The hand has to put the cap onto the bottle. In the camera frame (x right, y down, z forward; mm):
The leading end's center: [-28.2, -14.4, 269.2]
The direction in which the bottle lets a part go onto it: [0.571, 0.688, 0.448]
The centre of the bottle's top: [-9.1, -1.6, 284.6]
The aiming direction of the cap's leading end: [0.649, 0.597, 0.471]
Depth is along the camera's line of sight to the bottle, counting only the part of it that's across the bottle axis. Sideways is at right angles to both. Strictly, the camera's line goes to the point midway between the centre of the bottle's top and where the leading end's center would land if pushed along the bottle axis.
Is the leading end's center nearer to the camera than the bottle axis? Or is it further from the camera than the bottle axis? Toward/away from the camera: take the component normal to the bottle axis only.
Nearer
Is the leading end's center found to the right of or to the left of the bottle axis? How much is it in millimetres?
Left, 6.6 mm
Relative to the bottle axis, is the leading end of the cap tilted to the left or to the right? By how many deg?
Right, 6.8°
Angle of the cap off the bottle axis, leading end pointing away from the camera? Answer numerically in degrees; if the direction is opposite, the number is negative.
1.5
